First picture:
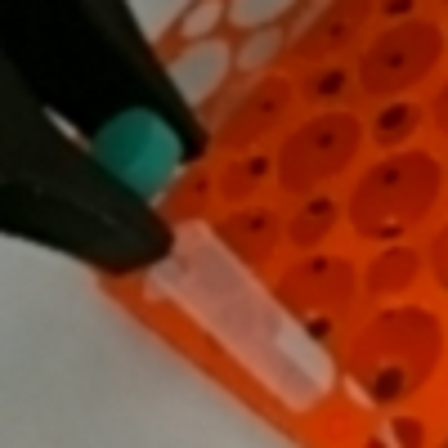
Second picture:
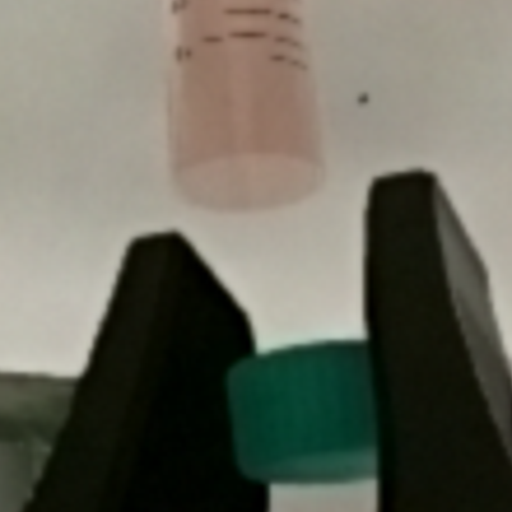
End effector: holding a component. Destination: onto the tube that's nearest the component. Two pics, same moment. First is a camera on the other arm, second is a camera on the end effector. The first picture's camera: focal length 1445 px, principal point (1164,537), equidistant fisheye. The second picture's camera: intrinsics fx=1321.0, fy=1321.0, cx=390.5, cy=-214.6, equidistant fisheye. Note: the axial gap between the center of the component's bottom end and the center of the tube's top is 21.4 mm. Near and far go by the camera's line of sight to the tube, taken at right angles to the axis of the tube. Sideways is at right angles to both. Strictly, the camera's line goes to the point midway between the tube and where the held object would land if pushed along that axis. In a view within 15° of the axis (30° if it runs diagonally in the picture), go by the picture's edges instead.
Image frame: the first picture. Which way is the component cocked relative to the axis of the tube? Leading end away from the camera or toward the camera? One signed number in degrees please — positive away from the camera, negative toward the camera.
-1
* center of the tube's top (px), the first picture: (179,251)
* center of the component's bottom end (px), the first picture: (143,173)
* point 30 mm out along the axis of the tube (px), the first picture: (107,177)
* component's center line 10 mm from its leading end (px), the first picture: (118,146)
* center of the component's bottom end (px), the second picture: (330,368)
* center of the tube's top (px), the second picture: (248,186)
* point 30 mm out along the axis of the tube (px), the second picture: (270,455)
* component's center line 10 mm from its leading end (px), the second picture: (340,461)
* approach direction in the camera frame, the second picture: [-0.11, -0.77, 0.63]
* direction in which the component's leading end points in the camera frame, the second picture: [-0.12, -0.76, 0.64]
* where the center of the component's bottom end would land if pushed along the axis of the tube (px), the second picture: (311,179)
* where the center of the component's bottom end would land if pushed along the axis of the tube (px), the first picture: (192,225)
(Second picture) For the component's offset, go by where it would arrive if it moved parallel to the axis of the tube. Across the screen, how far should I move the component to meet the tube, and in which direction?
6.8 mm to the left
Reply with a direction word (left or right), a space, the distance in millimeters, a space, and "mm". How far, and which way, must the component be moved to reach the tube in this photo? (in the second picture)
left 6.8 mm
